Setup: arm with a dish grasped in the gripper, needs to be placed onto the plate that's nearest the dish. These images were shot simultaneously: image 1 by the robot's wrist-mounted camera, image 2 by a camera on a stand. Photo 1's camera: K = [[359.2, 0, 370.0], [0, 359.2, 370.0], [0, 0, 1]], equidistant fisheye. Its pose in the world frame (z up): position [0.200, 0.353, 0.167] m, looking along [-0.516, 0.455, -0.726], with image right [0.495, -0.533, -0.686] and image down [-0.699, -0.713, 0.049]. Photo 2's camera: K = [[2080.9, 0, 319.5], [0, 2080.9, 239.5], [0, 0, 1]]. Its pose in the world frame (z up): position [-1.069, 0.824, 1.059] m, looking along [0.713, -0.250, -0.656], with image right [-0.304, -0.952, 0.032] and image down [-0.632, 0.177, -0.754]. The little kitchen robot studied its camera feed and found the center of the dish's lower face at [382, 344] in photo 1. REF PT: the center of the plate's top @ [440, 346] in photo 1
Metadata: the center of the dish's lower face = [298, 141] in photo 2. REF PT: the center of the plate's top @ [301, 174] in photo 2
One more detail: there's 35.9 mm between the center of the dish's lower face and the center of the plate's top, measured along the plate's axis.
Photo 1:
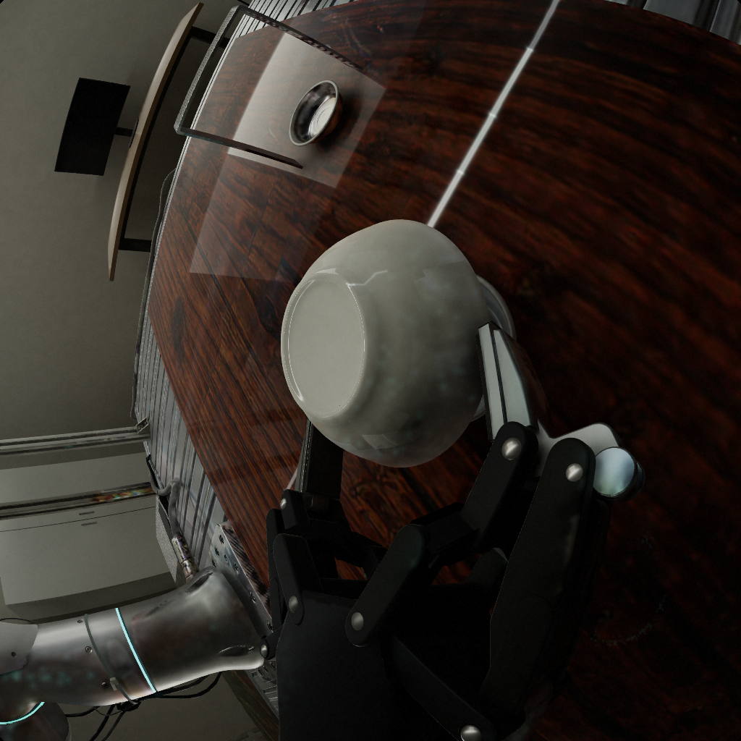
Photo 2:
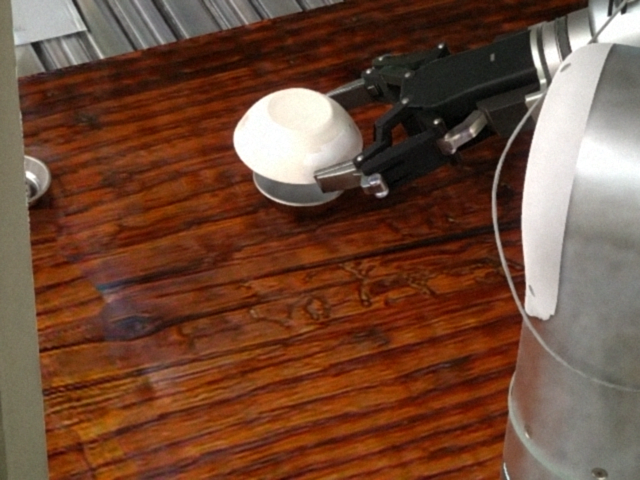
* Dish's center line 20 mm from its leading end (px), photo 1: [344, 344]
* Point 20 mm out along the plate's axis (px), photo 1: [415, 346]
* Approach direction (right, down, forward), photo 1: [0.69, -0.05, 0.73]
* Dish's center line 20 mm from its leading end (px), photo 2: [298, 121]
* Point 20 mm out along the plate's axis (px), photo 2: [302, 154]
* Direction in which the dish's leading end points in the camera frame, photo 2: [-0.03, 0.72, 0.69]
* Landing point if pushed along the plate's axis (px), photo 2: [297, 177]
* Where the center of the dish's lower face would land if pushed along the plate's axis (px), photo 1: [431, 344]
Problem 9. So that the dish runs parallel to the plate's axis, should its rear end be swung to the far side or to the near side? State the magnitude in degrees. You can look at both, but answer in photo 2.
2.7° to the far side
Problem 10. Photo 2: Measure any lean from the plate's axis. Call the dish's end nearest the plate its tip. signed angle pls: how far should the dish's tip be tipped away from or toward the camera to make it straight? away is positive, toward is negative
-2.7°
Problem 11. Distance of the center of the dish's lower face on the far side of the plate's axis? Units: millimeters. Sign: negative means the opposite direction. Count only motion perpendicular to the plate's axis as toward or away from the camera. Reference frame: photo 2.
-4.2
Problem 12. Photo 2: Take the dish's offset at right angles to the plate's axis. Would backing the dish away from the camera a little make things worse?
No
